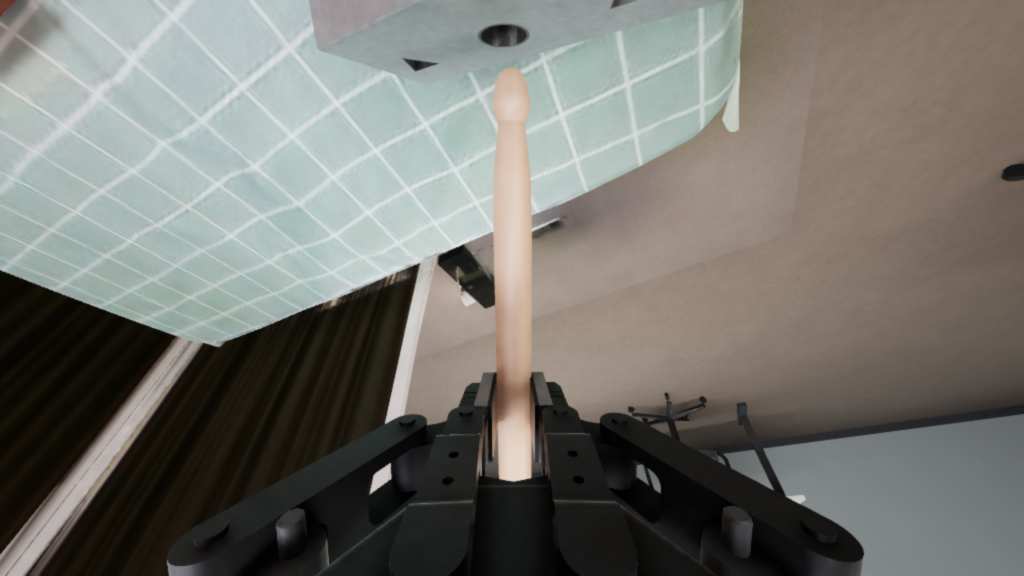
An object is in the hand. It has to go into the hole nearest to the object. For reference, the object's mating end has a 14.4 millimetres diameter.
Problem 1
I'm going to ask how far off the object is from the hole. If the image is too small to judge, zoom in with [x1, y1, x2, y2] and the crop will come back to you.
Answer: [350, 0, 610, 260]
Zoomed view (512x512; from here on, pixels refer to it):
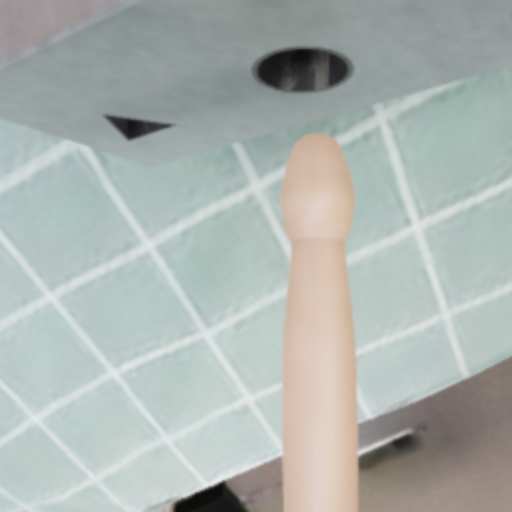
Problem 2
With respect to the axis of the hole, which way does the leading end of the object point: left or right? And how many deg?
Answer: Right, 0.7 deg
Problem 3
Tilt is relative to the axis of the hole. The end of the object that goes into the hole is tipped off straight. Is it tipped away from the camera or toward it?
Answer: away
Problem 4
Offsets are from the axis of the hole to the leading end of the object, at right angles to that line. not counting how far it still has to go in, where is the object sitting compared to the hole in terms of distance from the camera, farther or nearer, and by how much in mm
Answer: nearer, 5.4 mm
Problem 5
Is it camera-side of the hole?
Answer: Yes.
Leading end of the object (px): (316, 139)
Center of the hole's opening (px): (302, 71)
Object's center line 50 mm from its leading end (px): (319, 410)
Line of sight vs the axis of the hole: 69.0 deg
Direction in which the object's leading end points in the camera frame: [-0.01, -0.98, -0.21]
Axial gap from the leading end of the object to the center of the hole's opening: 12.9 mm
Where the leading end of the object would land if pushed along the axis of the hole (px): (315, 57)
